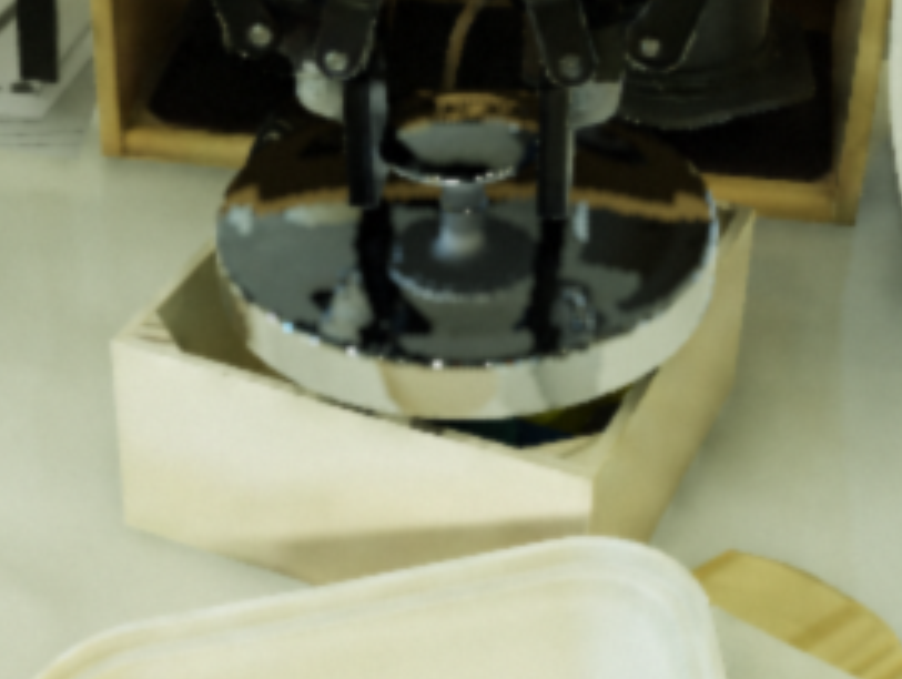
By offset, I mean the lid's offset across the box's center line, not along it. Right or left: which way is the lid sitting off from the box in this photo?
right
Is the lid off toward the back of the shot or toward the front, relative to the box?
Toward the front
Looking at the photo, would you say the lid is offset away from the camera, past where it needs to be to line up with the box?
No
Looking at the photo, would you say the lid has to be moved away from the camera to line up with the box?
Yes
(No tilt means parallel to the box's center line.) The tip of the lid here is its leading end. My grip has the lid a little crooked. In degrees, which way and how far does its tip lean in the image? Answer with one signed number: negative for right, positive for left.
-2.7°
